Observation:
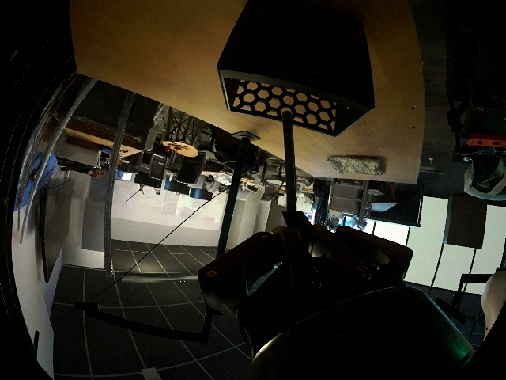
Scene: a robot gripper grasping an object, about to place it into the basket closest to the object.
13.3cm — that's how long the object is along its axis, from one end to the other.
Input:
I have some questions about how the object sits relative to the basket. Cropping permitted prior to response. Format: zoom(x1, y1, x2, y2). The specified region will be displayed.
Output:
zoom(120, 0, 380, 260)
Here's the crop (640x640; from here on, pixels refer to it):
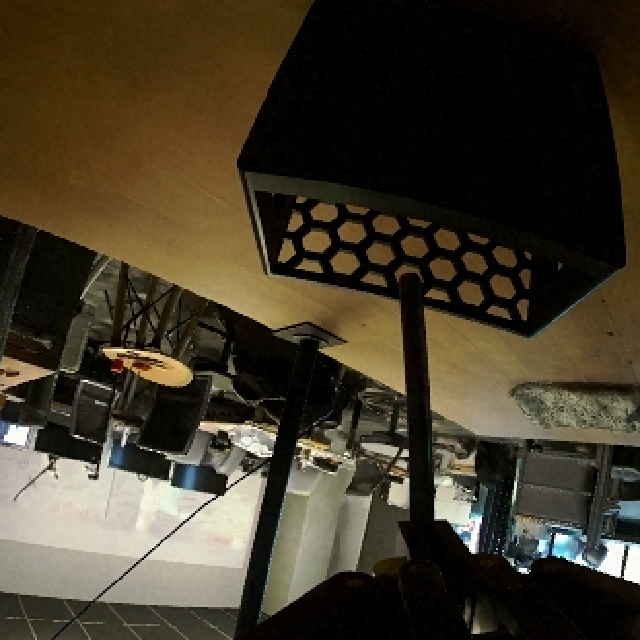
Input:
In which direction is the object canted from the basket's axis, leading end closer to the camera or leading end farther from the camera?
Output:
Closer
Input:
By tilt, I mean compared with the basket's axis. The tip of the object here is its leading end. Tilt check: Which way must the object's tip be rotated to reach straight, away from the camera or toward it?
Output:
The tip must be rotated 4° away from the camera.
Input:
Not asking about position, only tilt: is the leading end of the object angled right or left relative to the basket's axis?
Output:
Left
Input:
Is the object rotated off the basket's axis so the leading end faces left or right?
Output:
Left
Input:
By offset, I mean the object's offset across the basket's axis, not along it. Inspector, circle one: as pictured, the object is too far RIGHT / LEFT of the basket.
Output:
Left
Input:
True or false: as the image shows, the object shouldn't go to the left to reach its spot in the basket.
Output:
True
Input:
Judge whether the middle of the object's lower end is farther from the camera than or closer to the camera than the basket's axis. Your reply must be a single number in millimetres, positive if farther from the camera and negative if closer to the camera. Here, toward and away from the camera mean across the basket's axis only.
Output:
3
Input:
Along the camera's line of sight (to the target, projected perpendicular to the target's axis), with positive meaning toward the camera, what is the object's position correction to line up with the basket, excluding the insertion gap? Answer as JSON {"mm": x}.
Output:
{"mm": 3}
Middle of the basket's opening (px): x=418, y=267
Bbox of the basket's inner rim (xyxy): [253, 190, 600, 335]
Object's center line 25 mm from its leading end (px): x=414, y=335
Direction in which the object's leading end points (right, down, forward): [-0.03, -1.00, 0.02]
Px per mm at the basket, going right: 2.6
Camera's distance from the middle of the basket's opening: 18.9 cm
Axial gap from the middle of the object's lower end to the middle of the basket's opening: 2 mm
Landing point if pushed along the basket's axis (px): x=410, y=270
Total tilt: 14°
